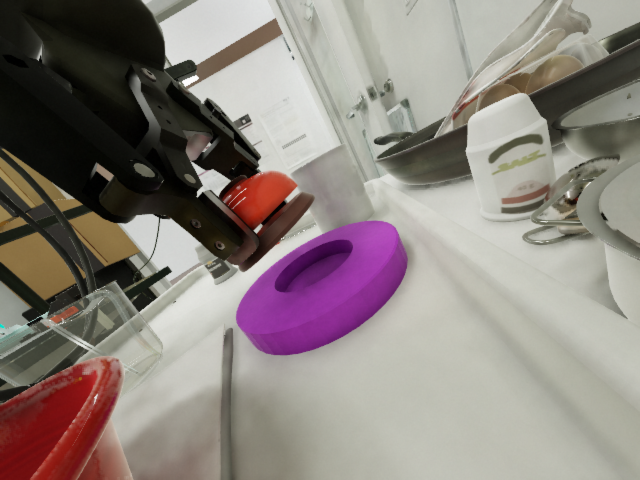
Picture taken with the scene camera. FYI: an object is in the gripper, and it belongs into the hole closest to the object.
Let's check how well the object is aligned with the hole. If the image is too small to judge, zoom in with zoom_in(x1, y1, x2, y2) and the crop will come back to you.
zoom_in(160, 120, 430, 390)
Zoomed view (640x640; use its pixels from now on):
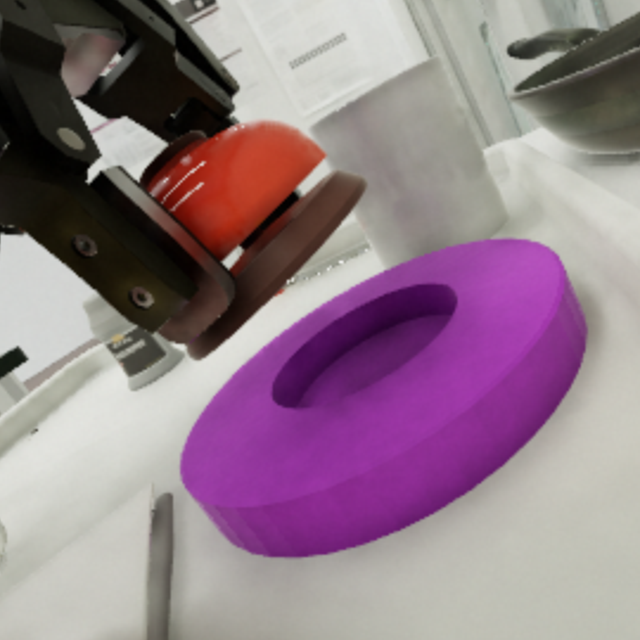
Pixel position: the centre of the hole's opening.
(362, 339)
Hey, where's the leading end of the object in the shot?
(283, 269)
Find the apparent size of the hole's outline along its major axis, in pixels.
211 px
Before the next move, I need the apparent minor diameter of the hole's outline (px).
74 px
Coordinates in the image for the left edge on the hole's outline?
(271, 394)
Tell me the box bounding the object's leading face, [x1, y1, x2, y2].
[196, 184, 370, 362]
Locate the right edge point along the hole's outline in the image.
(448, 286)
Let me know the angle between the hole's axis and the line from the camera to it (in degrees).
69°
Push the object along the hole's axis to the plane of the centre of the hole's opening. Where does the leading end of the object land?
(346, 371)
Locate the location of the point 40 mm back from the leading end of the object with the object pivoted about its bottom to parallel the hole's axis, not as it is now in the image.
(208, 146)
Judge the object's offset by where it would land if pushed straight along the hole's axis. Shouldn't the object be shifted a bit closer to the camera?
No
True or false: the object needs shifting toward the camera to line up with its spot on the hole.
False
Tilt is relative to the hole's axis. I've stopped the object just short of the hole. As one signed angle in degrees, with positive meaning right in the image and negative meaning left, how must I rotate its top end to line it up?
16°
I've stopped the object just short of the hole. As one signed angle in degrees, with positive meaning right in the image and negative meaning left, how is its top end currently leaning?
-16°
